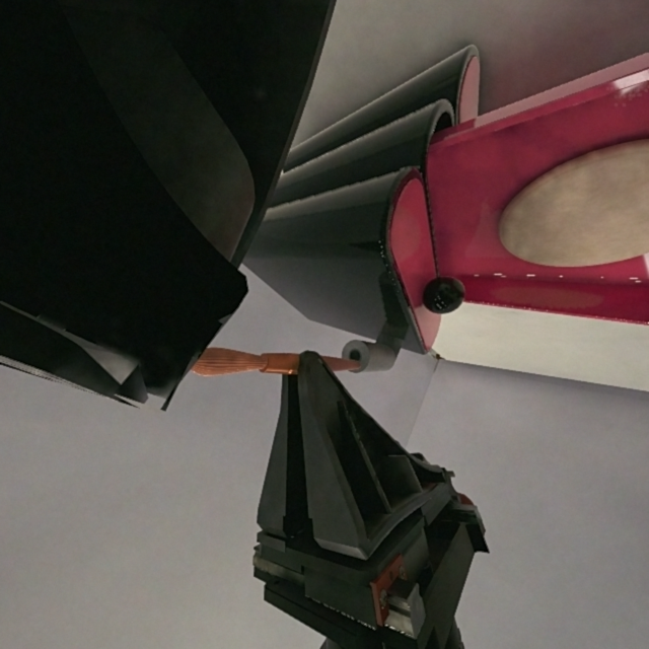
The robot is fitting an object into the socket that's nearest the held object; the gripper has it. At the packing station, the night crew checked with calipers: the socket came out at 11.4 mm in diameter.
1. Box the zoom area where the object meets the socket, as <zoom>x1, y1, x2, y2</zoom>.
<zoom>290, 300, 400, 410</zoom>
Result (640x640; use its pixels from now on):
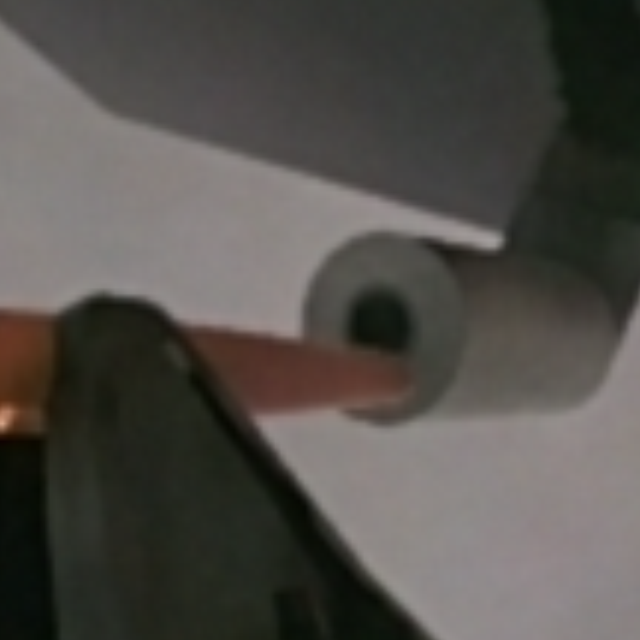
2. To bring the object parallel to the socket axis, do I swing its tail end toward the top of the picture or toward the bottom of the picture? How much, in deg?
down, 1°
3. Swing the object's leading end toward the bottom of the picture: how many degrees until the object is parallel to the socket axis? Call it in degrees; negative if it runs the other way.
-1
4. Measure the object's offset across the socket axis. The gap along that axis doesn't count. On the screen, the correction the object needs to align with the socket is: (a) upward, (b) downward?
(a) upward
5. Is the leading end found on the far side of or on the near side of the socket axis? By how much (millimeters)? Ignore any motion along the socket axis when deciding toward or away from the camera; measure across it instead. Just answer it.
near side, 4 mm
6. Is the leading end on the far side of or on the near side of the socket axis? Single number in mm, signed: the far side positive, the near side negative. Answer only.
-4
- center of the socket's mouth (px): (378, 327)
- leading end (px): (399, 378)
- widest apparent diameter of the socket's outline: 77 px
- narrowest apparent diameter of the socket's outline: 66 px
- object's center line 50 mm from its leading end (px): (172, 373)
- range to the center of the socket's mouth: 17.5 cm
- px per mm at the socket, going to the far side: 5.8
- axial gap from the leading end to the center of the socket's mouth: 1 mm
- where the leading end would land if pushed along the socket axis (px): (402, 378)
